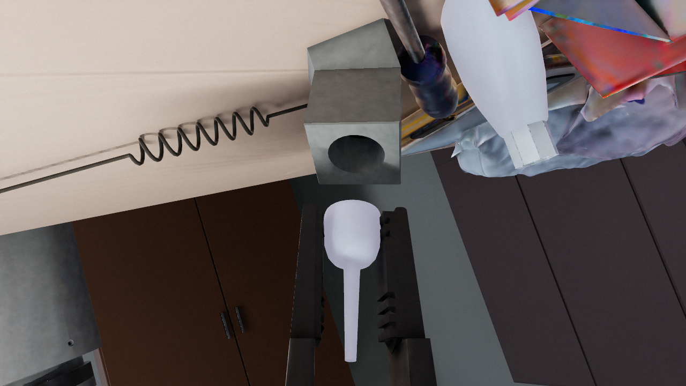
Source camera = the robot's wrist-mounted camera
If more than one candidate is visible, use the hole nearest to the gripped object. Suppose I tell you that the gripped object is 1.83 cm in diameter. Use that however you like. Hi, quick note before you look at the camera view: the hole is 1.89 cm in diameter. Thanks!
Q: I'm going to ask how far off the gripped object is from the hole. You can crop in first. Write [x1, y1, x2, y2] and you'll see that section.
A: [160, 50, 480, 370]
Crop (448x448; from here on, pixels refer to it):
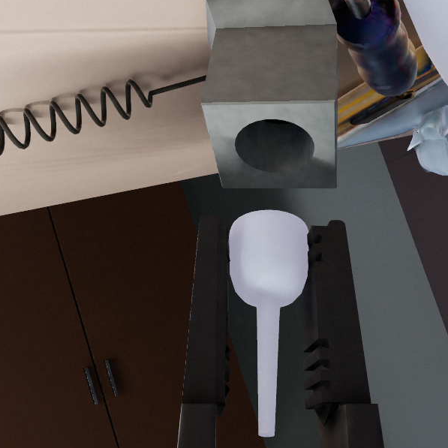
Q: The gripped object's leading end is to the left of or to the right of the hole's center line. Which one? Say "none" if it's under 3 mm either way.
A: none
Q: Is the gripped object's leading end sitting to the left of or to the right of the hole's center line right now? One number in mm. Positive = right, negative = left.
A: 0.6
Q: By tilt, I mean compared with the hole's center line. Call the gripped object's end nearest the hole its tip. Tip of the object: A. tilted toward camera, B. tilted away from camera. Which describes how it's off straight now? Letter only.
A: A
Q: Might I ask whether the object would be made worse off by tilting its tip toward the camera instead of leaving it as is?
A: Yes
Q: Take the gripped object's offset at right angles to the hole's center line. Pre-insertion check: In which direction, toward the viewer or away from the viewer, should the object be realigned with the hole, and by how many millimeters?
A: Toward the viewer, 8.2 mm
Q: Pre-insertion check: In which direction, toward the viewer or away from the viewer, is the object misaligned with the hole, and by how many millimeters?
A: Away from the viewer, 8.2 mm
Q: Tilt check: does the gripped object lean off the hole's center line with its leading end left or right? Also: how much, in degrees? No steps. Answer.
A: Left, 3.9°
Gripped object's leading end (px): (269, 231)
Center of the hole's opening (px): (274, 147)
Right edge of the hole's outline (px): (314, 151)
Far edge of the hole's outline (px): (272, 172)
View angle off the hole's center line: 48.4°
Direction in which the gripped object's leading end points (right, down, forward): [0.02, -0.82, 0.57]
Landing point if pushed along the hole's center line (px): (275, 169)
